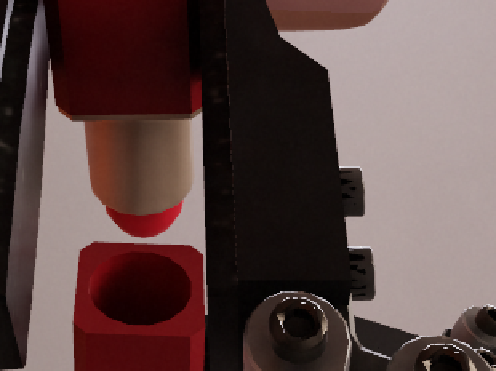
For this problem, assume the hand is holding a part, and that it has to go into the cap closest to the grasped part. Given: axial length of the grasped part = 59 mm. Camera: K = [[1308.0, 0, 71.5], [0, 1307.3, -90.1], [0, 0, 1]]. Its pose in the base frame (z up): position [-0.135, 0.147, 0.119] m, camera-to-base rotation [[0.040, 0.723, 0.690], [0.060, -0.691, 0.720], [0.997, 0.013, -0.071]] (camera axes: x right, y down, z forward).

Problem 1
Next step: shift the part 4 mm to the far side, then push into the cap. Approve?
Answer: Not yet. Swing the part's rear end 3° right and 5° to the far side, pivoting on its leading end. Then make that move, and slide it straight in.

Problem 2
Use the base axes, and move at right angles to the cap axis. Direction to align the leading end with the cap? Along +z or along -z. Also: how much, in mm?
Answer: -z, 1 mm

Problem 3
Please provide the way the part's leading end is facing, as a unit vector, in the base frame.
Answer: [0.98, -0.20, 0.06]

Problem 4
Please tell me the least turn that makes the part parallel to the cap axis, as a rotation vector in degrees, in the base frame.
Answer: [1, 3, -5]
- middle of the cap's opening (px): [140, 287]
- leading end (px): [145, 222]
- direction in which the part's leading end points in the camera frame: [0.08, 0.84, 0.53]
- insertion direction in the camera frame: [0.02, 0.89, 0.46]
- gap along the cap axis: 17 mm
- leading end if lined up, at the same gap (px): [140, 203]
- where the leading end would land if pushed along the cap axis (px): [145, 307]
